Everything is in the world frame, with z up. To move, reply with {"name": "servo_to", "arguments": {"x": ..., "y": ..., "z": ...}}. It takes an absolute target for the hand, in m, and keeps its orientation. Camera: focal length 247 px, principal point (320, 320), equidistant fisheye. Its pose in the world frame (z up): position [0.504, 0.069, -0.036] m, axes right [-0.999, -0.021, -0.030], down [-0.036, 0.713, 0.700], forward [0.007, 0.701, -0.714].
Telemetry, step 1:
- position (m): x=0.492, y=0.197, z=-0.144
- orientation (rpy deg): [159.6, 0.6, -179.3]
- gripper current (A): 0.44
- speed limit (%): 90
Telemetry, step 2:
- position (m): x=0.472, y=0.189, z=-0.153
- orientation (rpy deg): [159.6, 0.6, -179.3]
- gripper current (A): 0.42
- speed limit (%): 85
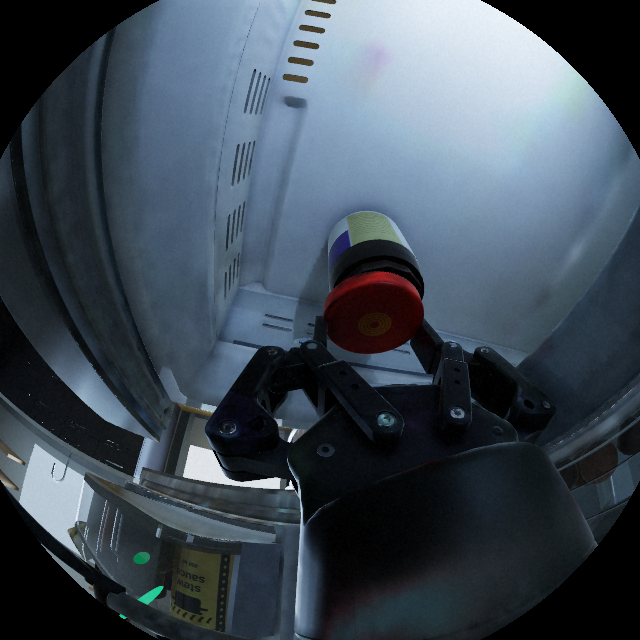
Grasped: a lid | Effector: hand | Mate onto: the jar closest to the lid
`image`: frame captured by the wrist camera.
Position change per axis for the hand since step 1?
x=-0.020, y=-0.008, z=-0.009
